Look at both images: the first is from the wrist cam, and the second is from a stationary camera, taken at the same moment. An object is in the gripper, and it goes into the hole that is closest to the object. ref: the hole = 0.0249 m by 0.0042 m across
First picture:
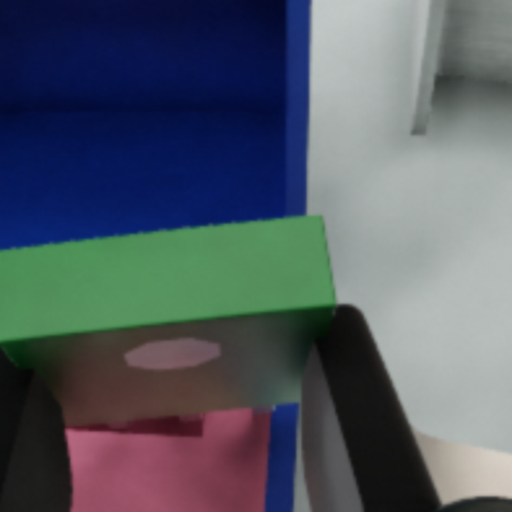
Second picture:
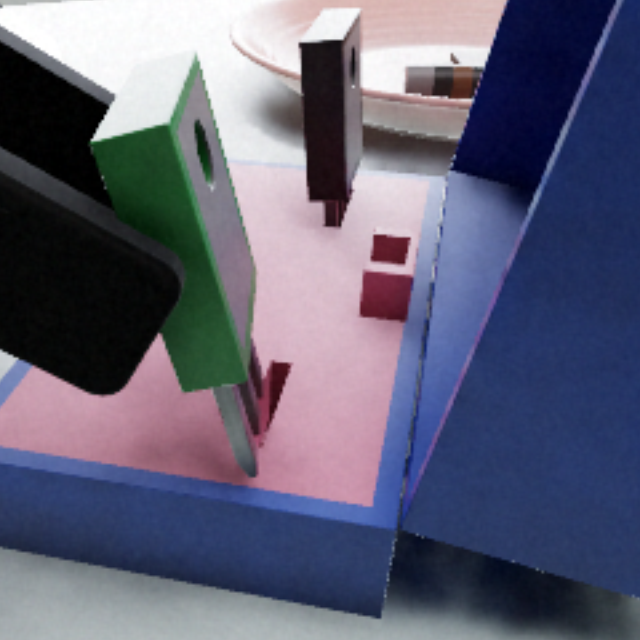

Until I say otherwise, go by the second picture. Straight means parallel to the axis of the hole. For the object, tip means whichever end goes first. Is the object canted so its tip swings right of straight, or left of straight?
Right
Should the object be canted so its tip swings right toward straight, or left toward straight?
Left
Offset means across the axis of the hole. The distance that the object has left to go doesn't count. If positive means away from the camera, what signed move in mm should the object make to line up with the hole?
+11 mm
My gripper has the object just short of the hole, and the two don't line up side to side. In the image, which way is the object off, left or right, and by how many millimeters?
Left, 2 mm
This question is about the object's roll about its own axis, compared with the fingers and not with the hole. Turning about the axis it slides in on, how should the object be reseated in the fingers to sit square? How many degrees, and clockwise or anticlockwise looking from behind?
2 degrees clockwise
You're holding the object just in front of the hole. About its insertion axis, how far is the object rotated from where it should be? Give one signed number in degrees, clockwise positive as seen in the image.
-10°
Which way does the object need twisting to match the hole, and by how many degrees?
Clockwise, 10°
